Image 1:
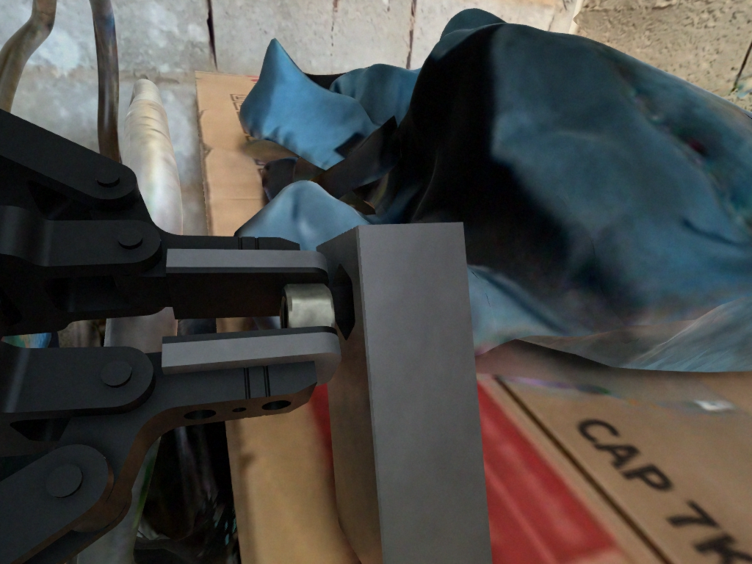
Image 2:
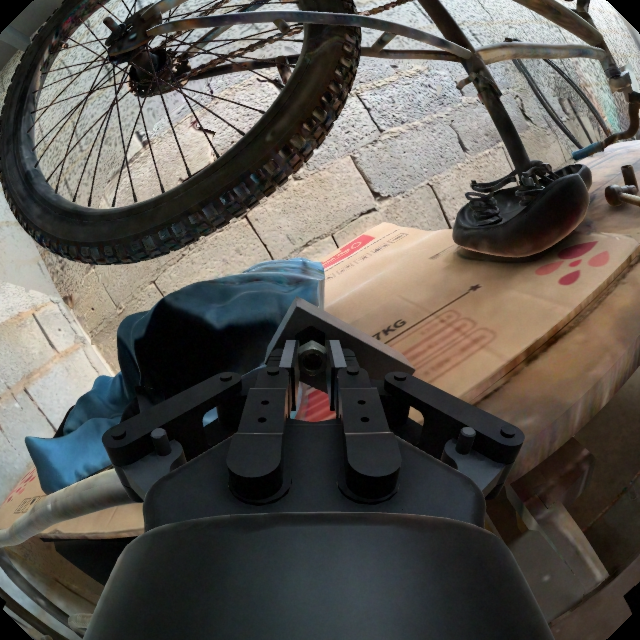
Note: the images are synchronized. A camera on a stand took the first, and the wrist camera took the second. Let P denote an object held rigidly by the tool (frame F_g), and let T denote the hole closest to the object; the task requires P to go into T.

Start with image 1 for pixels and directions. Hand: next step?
Swing the object's rear end 3.1 deg down in the image, pivoting on its leading end. Shift the object 3.1 mm up in the image and 4.7 mm towards the camera. Then guide it straight in.
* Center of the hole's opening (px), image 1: (342, 301)
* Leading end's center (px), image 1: (327, 315)
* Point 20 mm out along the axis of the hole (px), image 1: (260, 309)
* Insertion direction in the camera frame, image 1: [0.93, -0.07, 0.35]
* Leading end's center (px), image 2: (312, 354)
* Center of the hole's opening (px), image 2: (310, 342)
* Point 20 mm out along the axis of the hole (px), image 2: (313, 357)
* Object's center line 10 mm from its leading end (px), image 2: (312, 361)
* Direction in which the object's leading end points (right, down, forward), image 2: [-0.03, -0.26, 0.96]
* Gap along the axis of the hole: 3.1 mm
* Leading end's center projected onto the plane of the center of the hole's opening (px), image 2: (311, 352)
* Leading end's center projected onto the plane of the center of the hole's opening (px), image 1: (339, 314)
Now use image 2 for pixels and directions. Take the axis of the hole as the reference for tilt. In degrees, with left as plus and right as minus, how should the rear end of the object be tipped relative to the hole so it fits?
-2.9°
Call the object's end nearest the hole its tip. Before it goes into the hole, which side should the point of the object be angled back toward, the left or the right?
It should be angled back toward the left.
